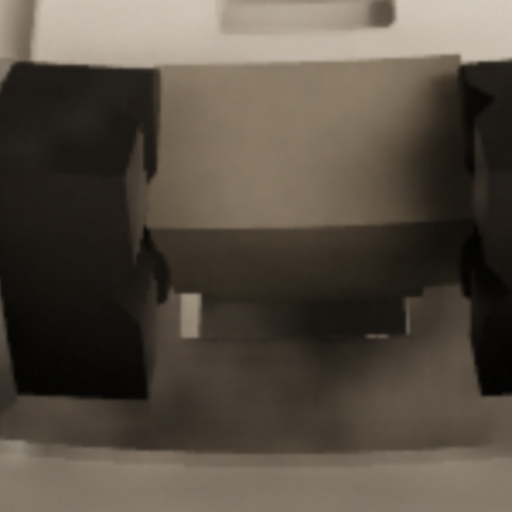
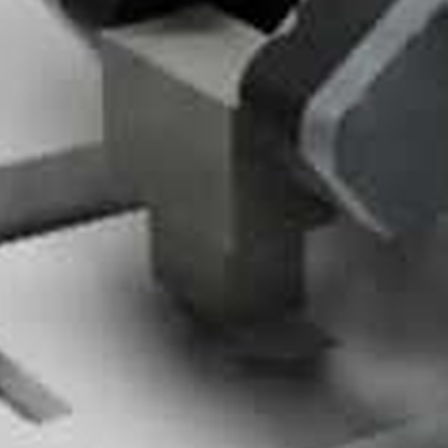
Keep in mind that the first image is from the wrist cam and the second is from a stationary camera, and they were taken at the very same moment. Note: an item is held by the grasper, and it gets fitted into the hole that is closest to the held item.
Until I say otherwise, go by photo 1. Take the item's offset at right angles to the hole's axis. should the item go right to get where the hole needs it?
no
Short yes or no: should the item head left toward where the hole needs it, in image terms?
Yes
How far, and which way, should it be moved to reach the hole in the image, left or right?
2.1 mm left
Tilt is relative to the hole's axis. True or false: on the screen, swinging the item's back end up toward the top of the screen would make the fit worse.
True
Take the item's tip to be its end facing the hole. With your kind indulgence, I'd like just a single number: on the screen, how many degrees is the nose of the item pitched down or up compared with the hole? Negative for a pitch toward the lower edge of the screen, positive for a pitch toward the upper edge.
-4.2°
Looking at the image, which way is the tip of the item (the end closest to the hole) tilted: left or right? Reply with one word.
left
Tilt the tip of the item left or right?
Right
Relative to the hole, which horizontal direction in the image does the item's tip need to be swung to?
Right
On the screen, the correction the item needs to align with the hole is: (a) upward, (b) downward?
(b) downward
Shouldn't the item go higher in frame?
No
